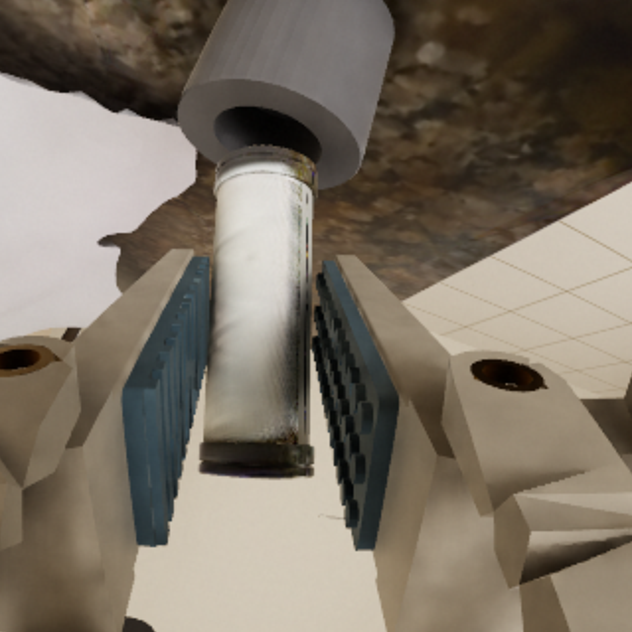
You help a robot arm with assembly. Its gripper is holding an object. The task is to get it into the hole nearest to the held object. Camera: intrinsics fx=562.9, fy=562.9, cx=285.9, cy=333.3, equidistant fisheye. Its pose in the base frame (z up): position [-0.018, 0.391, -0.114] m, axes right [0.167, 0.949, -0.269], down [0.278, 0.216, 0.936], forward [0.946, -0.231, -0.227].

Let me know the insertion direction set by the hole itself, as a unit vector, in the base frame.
[0.00, 0.00, -1.00]
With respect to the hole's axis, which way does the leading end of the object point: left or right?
left
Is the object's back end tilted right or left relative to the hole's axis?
right
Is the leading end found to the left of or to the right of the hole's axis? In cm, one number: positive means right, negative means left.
0.2
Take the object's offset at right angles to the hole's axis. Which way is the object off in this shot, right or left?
It's off to the right.
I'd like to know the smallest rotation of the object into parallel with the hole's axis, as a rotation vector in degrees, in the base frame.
[14, -3, 0]
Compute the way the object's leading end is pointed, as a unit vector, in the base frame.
[-0.05, -0.24, -0.97]
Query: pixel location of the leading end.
(266, 170)
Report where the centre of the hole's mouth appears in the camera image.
(266, 141)
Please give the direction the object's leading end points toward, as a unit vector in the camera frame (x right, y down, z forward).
[0.02, -0.97, 0.23]
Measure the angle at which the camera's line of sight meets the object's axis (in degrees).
60°
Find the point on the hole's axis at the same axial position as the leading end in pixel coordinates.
(256, 169)
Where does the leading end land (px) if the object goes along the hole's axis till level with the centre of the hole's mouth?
(276, 142)
